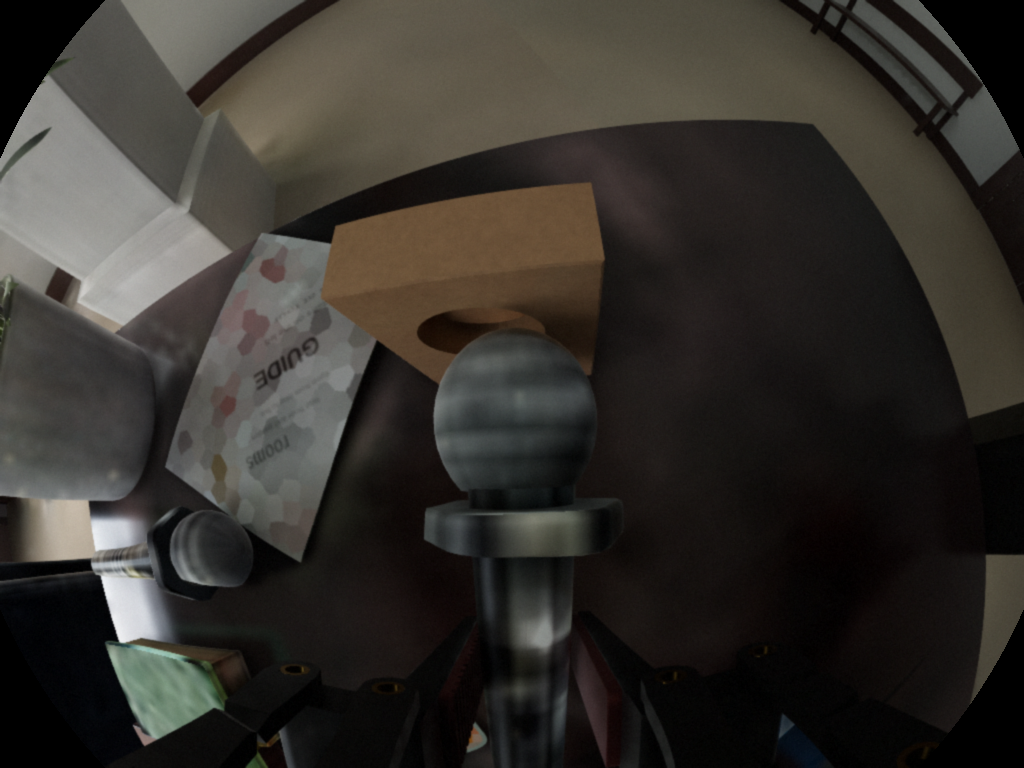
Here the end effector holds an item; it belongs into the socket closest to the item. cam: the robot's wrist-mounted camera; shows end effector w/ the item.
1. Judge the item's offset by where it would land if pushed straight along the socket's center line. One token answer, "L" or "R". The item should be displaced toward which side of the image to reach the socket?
L

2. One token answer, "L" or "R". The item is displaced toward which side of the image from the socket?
R

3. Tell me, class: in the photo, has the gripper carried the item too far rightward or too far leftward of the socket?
It has carried it too far rightward.

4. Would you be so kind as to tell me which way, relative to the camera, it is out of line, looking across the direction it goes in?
Toward the camera
